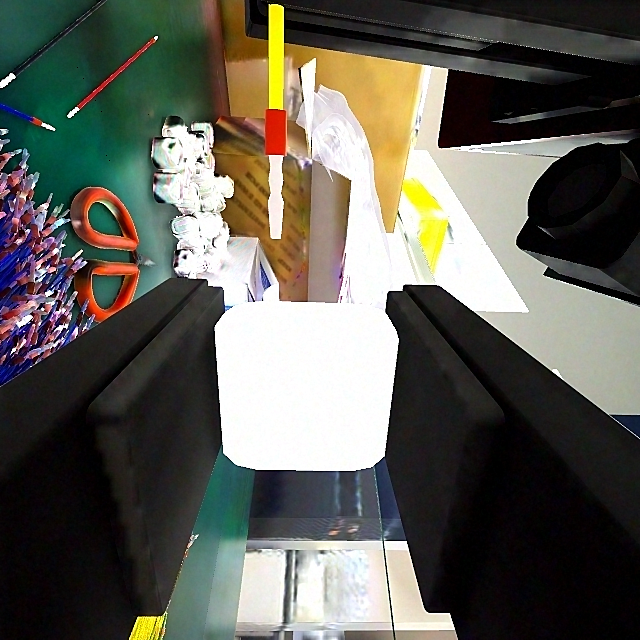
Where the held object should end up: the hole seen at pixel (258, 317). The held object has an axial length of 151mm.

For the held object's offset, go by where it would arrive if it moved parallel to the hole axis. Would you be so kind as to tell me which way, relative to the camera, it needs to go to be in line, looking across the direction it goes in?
Toward the camera

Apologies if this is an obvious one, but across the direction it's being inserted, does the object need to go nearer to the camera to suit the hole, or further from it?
nearer

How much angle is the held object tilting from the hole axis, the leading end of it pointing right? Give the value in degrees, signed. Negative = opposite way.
-1

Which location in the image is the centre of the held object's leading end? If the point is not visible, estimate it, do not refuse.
(275, 238)

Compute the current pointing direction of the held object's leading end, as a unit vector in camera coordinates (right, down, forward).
[-0.05, 0.93, 0.37]

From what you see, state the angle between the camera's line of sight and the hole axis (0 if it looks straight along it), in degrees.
70°

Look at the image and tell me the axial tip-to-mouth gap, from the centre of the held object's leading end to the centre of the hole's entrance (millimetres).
12.7 mm

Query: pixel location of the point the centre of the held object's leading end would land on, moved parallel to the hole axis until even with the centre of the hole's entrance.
(276, 313)
